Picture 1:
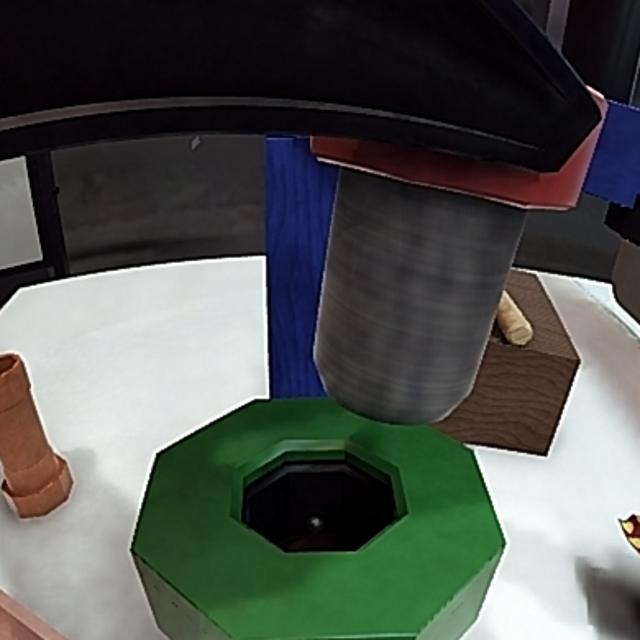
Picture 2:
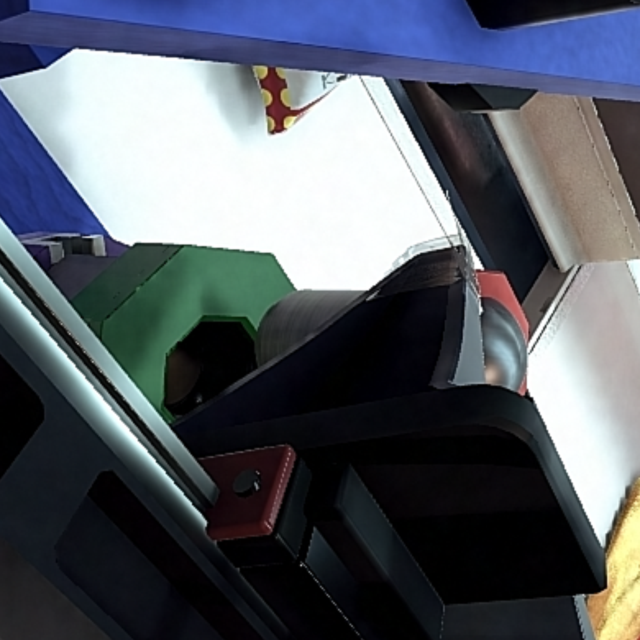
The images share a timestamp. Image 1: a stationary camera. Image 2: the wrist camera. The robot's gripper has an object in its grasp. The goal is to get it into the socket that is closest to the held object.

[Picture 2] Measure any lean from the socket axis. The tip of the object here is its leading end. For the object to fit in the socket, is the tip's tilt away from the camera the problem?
No
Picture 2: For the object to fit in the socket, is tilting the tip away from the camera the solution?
Yes
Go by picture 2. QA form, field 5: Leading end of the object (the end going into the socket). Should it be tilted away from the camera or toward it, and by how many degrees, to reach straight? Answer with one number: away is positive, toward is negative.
2°
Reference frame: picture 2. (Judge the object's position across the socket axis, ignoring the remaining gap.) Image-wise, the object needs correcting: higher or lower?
Lower
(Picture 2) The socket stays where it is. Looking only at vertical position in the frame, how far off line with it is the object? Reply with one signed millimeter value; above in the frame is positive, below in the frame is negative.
+10.9 mm
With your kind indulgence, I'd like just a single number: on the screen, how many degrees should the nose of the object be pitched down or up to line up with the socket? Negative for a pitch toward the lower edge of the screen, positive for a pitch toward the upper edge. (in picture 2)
+4°
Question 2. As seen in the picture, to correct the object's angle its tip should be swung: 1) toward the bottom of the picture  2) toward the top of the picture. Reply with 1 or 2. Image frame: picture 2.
2
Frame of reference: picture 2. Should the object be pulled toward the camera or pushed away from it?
pulled
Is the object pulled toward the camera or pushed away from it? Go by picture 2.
pushed
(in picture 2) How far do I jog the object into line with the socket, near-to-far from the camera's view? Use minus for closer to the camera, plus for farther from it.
-3.1 mm
